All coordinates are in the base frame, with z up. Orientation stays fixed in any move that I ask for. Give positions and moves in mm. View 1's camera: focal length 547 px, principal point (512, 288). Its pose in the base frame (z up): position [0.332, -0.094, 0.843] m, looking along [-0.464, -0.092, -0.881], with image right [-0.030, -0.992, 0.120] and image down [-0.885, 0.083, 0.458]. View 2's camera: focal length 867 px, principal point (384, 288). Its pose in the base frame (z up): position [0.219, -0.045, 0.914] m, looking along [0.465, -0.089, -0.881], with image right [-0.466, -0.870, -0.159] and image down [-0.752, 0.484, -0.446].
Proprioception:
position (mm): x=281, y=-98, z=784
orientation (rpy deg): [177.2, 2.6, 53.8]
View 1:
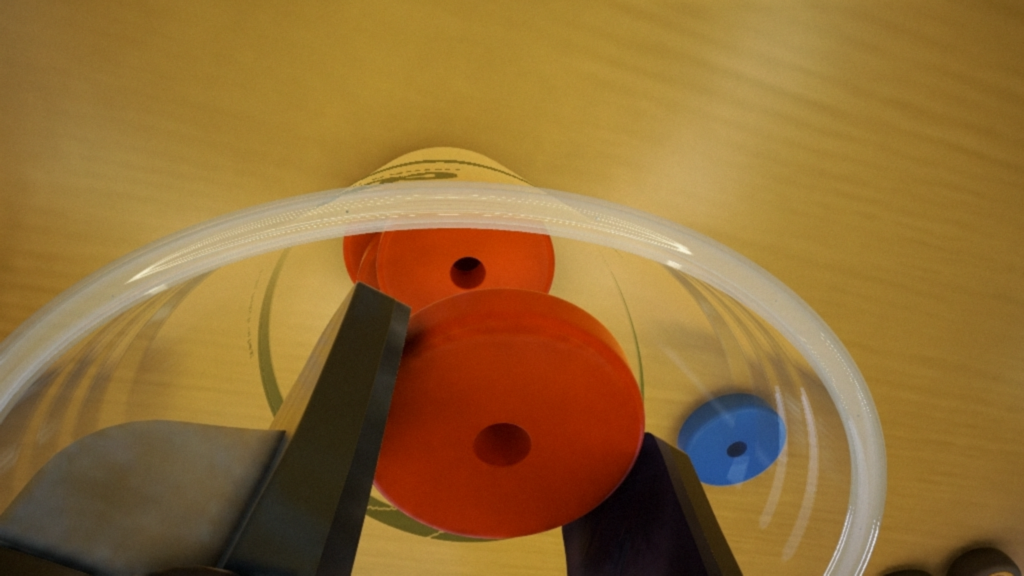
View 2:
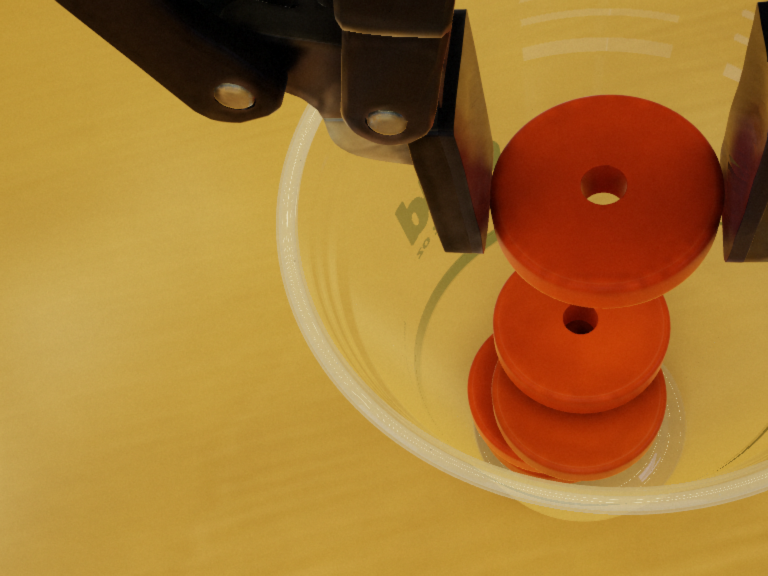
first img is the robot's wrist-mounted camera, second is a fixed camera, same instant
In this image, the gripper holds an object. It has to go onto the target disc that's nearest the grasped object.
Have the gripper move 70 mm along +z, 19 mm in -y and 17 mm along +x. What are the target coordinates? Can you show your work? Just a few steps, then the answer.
Now at x=281, y=-98, z=784
Move by x=17, y=-19, z=70
x: 281 + 17 = 298
y: -98 - 19 = -117
z: 784 + 70 = 854
Answer: x=298, y=-117, z=854

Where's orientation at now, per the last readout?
[177.2, 2.6, 53.8]

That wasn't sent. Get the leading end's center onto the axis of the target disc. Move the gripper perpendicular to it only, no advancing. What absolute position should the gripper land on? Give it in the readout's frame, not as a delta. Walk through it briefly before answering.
Now at x=281, y=-98, z=784
Move by x=0, y=3, z=0
x: 281 + 0 = 281
y: -98 + 3 = -95
z: 784 + 0 = 784
Answer: x=281, y=-95, z=784
